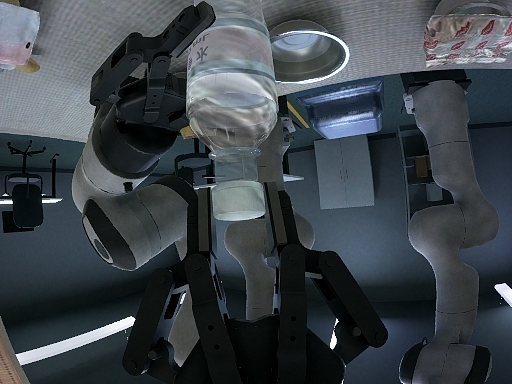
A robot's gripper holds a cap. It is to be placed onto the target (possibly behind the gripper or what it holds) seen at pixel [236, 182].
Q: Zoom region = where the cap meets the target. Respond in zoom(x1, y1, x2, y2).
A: zoom(190, 130, 290, 230)
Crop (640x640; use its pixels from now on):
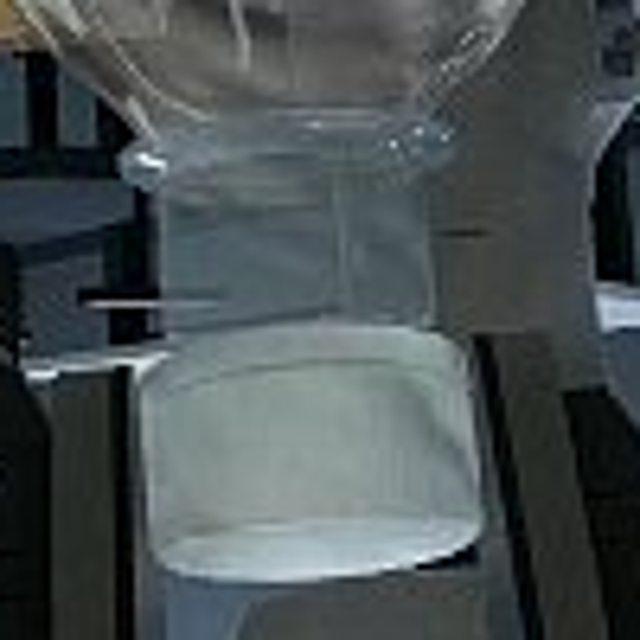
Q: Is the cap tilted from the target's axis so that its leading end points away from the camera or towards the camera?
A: Away
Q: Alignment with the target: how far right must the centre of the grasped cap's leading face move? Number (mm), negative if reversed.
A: +0.1
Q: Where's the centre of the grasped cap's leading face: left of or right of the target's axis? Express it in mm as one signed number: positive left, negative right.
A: +0.1
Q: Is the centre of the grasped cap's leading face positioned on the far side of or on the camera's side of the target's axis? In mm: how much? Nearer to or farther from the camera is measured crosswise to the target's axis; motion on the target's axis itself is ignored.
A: Unclear from this view: somewhere between 19.0 mm to the camera's side and 9.0 mm to the far side. I'd look again from closer, or from another side.
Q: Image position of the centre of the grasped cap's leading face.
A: [302, 378]
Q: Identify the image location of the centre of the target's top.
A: [300, 335]
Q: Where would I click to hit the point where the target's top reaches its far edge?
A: [301, 346]
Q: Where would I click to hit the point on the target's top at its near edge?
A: [299, 322]
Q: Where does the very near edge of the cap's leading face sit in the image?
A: [298, 323]
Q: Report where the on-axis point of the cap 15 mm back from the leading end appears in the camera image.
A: [315, 538]
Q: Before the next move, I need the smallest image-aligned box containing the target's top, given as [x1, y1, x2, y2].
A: [164, 318, 436, 350]
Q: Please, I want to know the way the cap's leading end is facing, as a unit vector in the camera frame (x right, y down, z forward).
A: [-0.10, -0.96, 0.27]
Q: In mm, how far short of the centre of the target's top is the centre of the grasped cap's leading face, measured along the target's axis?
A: 3.9 mm
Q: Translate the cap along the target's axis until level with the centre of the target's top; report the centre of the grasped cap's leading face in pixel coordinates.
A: [299, 336]
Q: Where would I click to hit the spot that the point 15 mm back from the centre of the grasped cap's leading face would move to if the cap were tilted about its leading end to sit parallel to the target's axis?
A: [315, 541]
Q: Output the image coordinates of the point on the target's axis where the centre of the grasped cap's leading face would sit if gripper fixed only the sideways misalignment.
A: [303, 377]
